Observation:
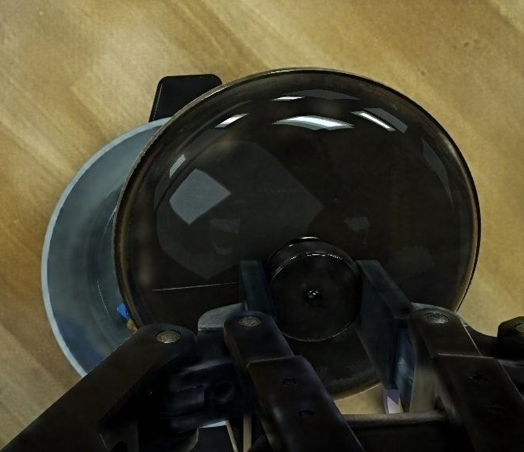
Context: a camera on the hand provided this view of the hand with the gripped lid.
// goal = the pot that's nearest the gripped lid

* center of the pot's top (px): (198, 270)
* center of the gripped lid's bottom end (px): (295, 252)
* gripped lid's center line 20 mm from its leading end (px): (305, 279)
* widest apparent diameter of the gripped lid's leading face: 366 px
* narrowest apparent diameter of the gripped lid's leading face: 328 px
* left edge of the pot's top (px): (39, 270)
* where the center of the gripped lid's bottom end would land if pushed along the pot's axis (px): (285, 251)
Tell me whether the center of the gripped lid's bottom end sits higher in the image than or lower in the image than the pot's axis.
higher
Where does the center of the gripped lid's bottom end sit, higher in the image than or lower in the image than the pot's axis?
higher
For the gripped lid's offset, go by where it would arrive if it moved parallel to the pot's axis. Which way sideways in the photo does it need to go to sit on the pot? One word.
left
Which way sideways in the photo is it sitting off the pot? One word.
right
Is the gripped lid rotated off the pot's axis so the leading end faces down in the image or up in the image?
up
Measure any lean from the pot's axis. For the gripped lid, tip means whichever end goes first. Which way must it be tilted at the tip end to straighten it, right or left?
right
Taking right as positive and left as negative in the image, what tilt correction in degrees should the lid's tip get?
2°
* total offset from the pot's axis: 35 mm
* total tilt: 24 deg
